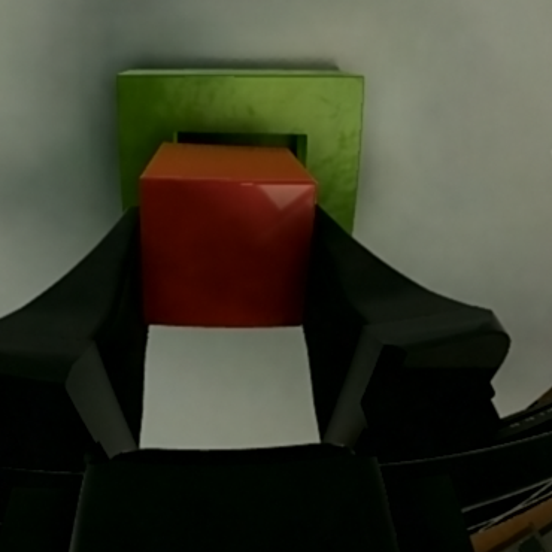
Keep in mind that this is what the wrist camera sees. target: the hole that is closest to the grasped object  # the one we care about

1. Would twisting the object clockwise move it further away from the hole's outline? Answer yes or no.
Yes
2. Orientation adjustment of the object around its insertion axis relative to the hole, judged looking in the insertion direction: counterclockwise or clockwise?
counterclockwise
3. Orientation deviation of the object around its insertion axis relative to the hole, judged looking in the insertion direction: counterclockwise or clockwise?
clockwise
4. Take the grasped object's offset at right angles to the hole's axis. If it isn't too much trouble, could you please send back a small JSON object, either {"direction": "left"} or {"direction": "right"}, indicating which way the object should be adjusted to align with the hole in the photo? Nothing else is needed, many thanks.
{"direction": "right"}
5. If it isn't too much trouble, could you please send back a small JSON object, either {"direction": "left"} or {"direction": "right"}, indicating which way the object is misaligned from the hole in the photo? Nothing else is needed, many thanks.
{"direction": "left"}
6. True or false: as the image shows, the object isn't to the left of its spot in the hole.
False
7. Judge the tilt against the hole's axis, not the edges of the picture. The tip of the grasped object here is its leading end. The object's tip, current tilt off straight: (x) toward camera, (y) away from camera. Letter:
y
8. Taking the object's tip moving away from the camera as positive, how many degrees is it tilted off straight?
3°
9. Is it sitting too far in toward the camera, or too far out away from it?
Too far in toward the camera
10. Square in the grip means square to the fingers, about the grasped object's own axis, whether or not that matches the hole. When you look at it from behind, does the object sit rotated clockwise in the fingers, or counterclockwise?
clockwise
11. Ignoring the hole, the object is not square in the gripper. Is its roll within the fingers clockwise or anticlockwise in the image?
Clockwise
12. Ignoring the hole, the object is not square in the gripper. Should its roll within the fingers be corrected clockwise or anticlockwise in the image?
Anticlockwise
